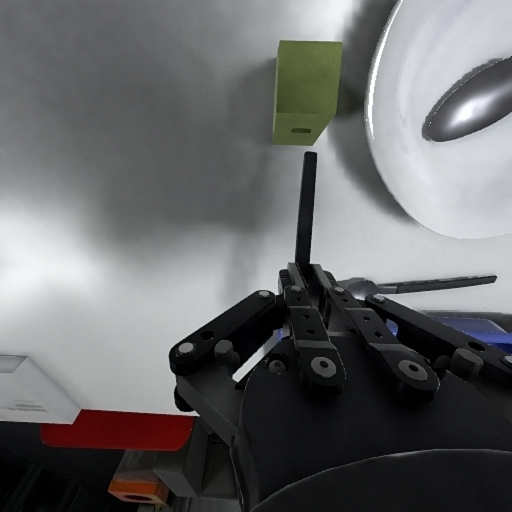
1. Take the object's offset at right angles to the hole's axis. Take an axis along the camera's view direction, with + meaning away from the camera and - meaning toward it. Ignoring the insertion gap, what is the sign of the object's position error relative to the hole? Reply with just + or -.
+

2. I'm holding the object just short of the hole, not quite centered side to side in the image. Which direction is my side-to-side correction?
Leftward.

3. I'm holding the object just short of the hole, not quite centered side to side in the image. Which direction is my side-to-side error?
Rightward.
